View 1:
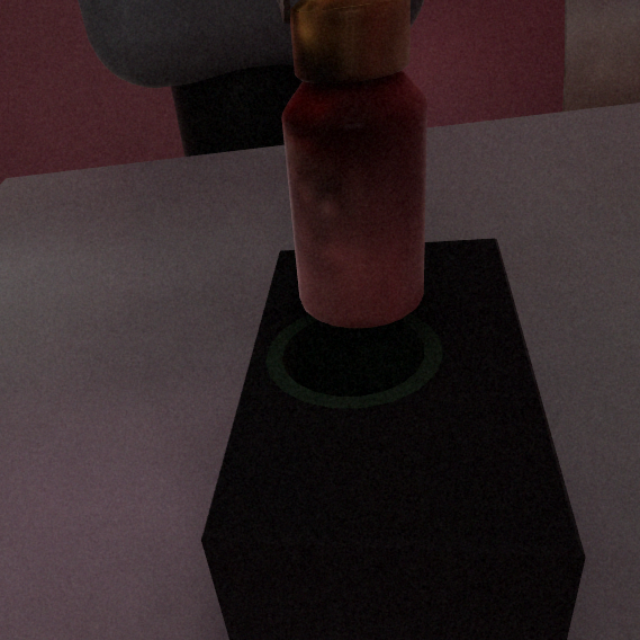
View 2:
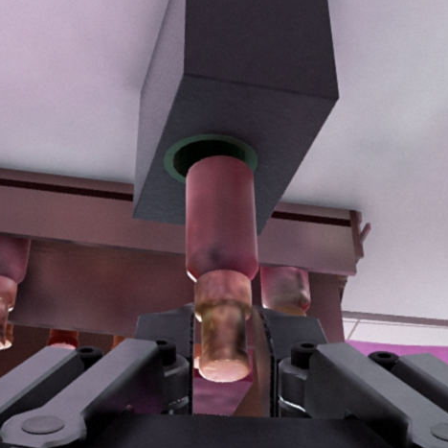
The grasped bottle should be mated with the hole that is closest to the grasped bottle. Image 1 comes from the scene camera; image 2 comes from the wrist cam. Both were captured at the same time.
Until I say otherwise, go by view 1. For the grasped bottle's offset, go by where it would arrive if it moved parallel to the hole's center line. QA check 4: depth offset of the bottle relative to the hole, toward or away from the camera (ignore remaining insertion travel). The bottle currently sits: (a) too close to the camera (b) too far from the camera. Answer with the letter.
b
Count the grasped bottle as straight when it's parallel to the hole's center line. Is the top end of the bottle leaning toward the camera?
No
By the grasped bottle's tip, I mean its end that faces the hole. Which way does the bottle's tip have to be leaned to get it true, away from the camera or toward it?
Away
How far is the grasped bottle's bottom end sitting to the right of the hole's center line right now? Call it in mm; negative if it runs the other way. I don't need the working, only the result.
2
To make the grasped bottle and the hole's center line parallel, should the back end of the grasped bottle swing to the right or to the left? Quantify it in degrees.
Left, 1°
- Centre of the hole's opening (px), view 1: x=352, y=351
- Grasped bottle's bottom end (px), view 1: x=361, y=303
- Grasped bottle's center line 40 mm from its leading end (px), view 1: x=350, y=23
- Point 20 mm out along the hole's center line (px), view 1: x=344, y=236
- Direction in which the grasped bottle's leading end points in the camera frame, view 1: [0.14, 0.82, 0.55]
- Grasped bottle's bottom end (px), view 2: x=219, y=172
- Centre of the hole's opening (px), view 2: x=210, y=162
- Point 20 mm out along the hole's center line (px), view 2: x=210, y=222
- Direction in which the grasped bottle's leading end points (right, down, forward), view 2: [-0.01, -0.74, 0.67]
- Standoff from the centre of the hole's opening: 6 mm
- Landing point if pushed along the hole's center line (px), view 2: x=219, y=154
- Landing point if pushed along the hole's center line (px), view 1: x=363, y=335
